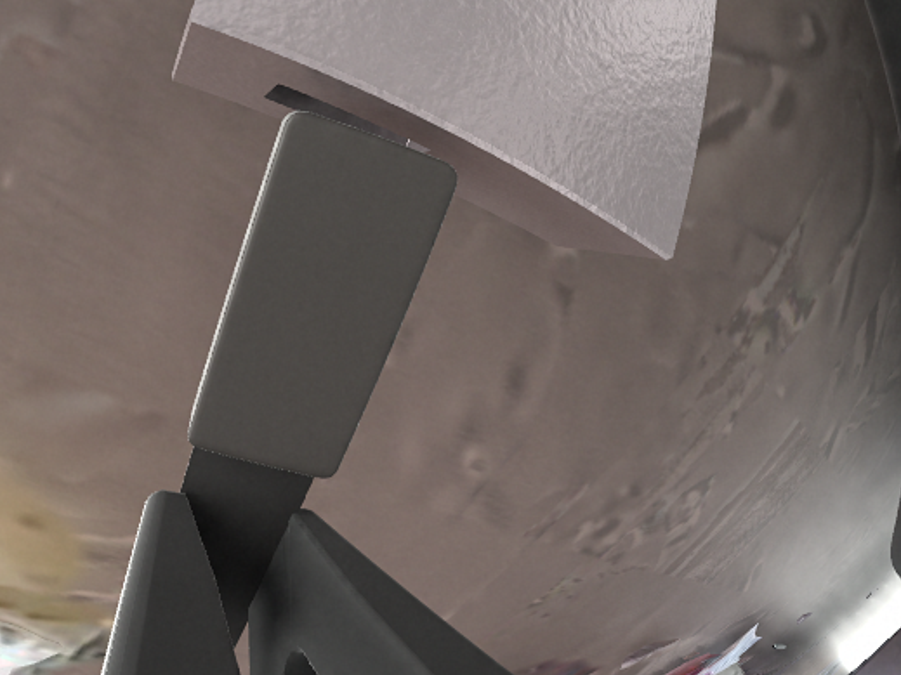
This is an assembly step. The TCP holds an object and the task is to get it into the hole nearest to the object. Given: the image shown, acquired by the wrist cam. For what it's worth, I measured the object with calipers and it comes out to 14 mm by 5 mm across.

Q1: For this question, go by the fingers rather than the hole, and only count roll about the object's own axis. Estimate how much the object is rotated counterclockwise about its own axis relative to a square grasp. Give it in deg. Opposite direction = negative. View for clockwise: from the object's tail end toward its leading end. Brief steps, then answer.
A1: Across its leading end, its midline runs from (288, 105) to (454, 165)
Square in the fingers, that would run from (290, 106) to (448, 163)
So it's rolled about 9° counterclockwise
Answer: 9
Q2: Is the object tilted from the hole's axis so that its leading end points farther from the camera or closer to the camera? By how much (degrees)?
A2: 15 deg closer
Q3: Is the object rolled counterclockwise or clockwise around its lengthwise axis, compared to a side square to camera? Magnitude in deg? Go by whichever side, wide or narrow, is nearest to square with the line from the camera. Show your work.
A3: Across its leading end, its midline runs from (288, 105) to (454, 165)
Square to the camera, that would run from (289, 106) to (458, 166)
So it's rolled about 12° clockwise
Answer: 12 deg clockwise
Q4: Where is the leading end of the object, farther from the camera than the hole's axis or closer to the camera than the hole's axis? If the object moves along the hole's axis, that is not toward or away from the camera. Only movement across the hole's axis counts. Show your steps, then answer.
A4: Leading end at (374, 134), hole at (347, 122)
Gap along the axis ≈ 2.2 mm
Pushed straight in, it lands at (382, 109)
Its miss has a component of 23.3 px closer to the camera
Scale that way ≈ 3.32 px/mm
Offset = 23.3 / 3.32 = 7.0 mm
Answer: Closer
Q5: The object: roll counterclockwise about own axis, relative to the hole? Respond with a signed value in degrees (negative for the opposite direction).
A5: 8
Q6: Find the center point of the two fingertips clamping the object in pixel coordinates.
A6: (218, 539)
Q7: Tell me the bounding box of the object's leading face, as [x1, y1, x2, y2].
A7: [287, 105, 464, 169]
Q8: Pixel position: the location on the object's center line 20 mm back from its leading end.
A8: (293, 359)
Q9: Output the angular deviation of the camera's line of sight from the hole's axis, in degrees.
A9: 74
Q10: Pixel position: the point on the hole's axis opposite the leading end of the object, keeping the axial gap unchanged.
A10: (339, 144)
